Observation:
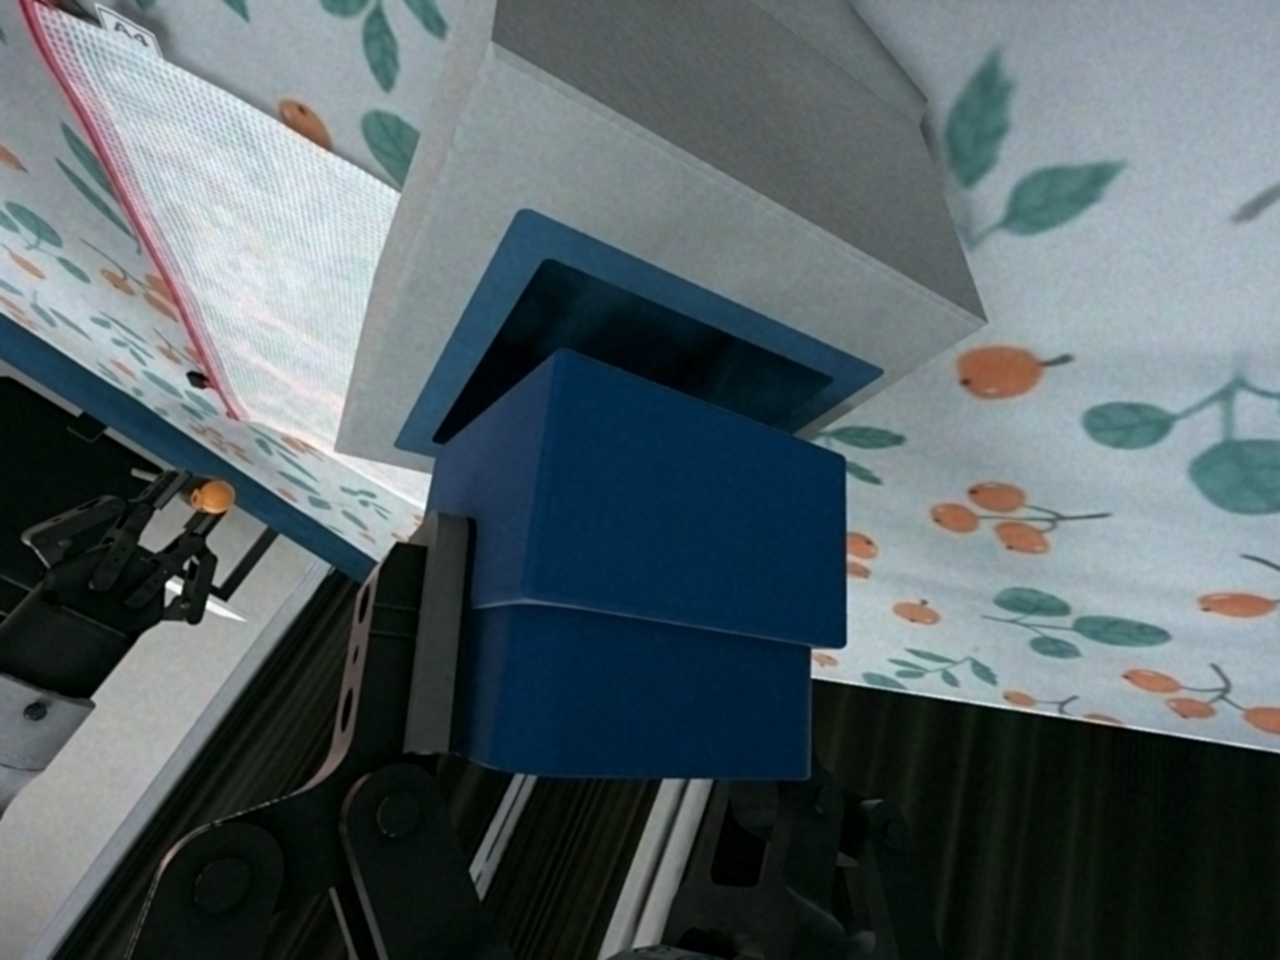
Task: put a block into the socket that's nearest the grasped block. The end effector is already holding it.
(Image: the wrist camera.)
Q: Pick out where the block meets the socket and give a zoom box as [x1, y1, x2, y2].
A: [150, 210, 890, 950]
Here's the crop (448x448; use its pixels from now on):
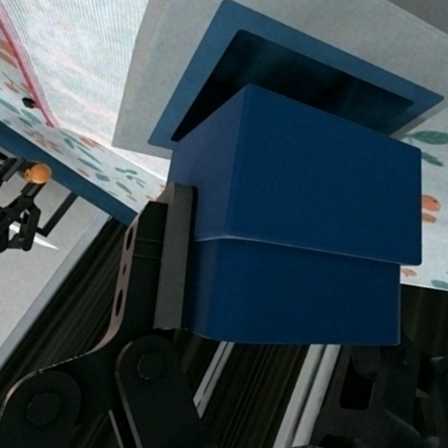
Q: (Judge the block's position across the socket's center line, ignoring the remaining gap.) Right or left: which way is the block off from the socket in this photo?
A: It's off to the right.
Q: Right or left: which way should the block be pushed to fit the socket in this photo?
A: It should be pushed to the left.
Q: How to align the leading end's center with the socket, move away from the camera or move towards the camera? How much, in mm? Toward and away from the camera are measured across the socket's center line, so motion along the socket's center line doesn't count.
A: 1 mm towards
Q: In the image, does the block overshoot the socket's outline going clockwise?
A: Yes.
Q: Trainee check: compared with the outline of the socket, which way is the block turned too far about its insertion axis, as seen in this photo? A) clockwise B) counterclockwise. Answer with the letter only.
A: A
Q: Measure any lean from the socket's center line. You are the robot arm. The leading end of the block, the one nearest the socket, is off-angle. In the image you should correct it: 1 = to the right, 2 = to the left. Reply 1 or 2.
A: 2
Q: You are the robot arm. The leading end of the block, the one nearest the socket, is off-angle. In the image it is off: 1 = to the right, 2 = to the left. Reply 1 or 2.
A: 1
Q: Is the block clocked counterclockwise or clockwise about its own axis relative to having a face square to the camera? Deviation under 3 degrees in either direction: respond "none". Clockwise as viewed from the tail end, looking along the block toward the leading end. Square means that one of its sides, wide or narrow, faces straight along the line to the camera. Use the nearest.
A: Clockwise
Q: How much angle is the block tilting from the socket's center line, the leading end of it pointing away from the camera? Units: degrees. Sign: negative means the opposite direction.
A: -10.2
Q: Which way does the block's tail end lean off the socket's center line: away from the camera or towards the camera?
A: Away
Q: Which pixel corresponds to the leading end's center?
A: (289, 146)
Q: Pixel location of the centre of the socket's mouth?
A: (284, 122)
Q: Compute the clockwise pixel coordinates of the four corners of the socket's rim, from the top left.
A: (239, 27), (416, 102), (310, 176), (169, 140)
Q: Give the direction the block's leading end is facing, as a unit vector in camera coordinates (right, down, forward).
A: [0.09, -0.95, 0.30]
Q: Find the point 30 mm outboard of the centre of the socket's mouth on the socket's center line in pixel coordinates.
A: (285, 200)
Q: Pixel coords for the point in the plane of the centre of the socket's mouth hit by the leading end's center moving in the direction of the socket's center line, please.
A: (288, 123)
